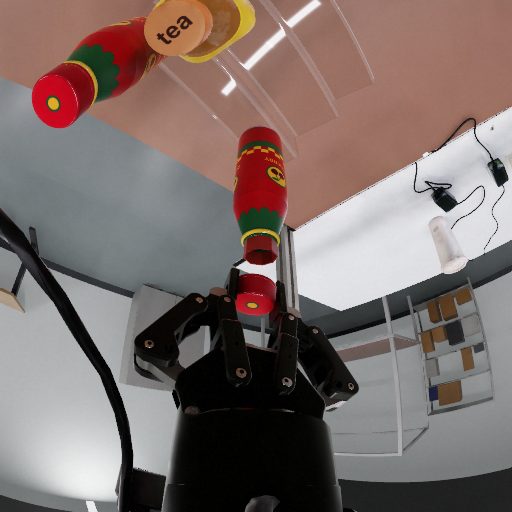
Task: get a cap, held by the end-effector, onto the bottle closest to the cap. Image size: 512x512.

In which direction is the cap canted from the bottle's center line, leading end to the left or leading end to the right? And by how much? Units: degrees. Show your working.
Leading end at (254, 285)
10 mm back along its center line: (253, 296)
If it were straight, that would be at (254, 297)
The difference has a component of 1.2 px to the left
At about 1.24 px/mm, that's 1.2 / 1.24 = 1.0 mm
Its tail end leans asin(1.0 / 10) = 6° that way, so its leading end points to the right
=> right, 6°
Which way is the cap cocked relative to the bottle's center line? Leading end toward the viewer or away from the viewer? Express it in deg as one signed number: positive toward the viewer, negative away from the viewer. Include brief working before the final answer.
Leading end at (254, 285)
10 mm back along its center line: (253, 296)
If it were straight, that would be at (254, 297)
The difference has a component of 0.8 px toward the viewer
At about 0.47 px/mm, that's 0.8 / 0.47 = 1.7 mm
Its tail end leans asin(1.7 / 10) = 10° that way, so its leading end points away from the viewer
=> -10
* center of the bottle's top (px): (260, 257)
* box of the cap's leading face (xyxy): [233, 272, 276, 297]
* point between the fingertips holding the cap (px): (254, 283)
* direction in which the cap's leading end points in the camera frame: [0.11, -0.74, 0.66]
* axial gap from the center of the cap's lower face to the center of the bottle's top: 27.9 mm
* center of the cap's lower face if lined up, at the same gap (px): (260, 286)
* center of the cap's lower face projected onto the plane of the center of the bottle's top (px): (255, 257)
